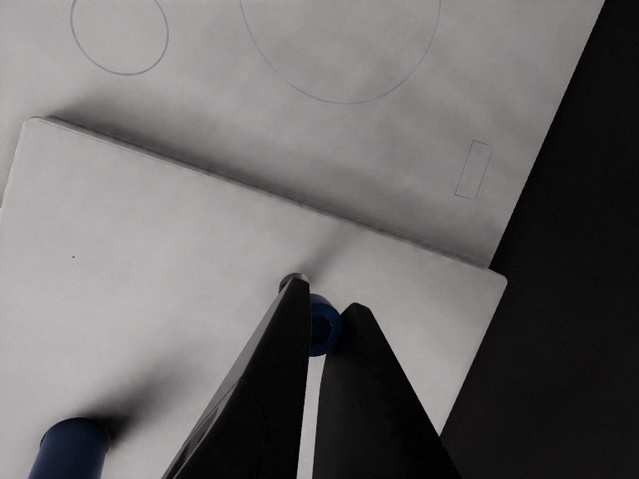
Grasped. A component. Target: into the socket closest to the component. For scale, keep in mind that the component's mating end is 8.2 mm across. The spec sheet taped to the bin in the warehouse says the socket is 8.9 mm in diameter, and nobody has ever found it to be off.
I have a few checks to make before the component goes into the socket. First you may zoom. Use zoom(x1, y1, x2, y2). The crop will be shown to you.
zoom(230, 250, 330, 350)
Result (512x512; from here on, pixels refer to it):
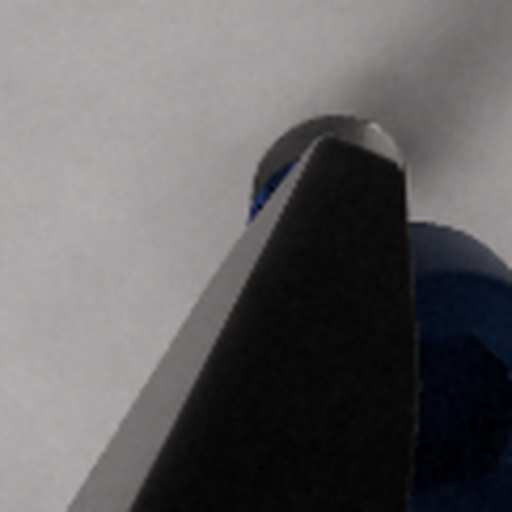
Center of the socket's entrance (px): (330, 192)
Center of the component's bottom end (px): (315, 223)
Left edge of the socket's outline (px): (253, 201)
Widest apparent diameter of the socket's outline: 158 px
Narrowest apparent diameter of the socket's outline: 140 px
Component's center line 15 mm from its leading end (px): (375, 309)
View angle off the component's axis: 20°
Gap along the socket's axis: 3.1 mm
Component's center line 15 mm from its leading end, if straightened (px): (391, 332)
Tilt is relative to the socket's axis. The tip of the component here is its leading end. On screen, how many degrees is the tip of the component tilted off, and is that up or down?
5°, down
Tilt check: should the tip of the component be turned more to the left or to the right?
left
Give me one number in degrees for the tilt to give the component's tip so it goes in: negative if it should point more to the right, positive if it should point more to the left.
+3°
